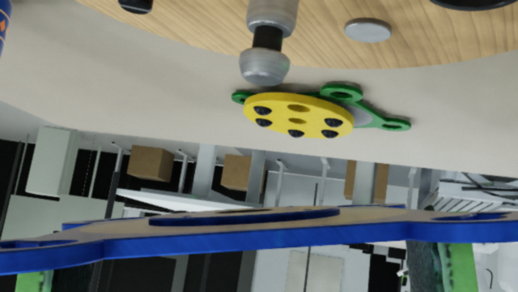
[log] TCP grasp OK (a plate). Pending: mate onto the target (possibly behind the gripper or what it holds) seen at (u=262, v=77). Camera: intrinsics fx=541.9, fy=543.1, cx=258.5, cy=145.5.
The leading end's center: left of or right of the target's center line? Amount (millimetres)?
0.5 mm right
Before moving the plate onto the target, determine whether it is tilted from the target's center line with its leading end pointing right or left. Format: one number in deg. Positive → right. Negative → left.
-12
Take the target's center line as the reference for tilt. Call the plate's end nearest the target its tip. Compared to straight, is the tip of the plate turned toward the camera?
Yes
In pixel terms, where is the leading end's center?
(244, 210)
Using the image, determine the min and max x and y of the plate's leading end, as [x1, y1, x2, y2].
[148, 204, 339, 217]
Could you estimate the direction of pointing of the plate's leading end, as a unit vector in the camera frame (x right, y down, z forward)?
[-0.05, -1.00, 0.08]
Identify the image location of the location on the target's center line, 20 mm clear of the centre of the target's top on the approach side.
(249, 161)
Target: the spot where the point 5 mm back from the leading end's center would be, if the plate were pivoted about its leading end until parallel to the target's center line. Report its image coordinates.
(241, 232)
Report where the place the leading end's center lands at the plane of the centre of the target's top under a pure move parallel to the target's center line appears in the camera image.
(264, 77)
